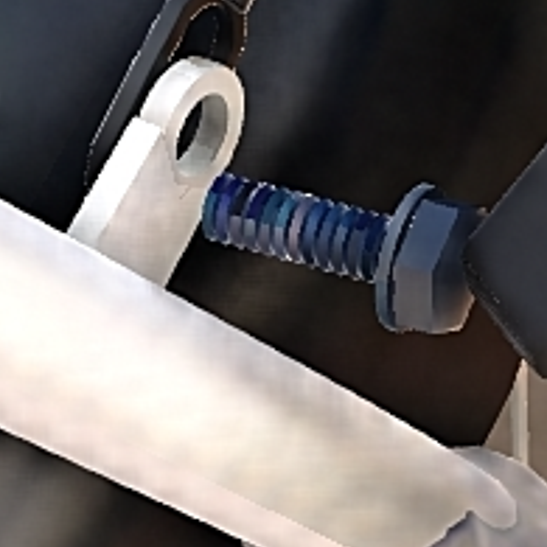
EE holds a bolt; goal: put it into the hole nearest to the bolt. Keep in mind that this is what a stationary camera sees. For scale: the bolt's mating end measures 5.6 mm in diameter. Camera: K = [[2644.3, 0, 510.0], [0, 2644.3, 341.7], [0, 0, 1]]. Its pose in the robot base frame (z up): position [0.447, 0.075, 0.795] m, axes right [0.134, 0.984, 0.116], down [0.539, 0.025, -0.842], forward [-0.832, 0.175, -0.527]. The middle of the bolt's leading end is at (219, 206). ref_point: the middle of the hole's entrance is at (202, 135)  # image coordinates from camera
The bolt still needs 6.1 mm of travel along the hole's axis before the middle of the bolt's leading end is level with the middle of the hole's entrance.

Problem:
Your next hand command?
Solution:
Swing the bolt's rear end 5.6 deg toward the bottom of the picture and 3.7 deg nearer to the camera, pivoting on its leading end. Move the bolt 5.0 mm toward the top of the picture and 4.0 mm further from the camera. Then guide it straight in.

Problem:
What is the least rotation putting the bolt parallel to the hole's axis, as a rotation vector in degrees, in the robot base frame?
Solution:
[-2, 2, -6]

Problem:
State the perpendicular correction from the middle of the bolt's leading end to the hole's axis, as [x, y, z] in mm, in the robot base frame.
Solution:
[-4.8, 3.7, 2.0]

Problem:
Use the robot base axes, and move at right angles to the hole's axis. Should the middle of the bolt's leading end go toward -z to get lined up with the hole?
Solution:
No

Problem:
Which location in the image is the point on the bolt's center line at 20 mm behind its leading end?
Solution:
(441, 265)

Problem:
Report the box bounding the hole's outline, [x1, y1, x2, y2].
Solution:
[176, 94, 227, 175]

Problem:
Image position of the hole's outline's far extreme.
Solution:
(222, 143)

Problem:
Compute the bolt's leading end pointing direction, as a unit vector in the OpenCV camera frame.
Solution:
[-0.91, -0.25, 0.32]

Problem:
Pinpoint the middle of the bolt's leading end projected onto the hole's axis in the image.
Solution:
(262, 157)

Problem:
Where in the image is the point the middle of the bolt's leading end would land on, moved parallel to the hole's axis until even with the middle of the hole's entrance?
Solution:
(158, 183)

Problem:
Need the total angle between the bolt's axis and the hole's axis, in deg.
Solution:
6.7 deg

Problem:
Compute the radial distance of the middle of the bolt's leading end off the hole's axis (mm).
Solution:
6.4 mm
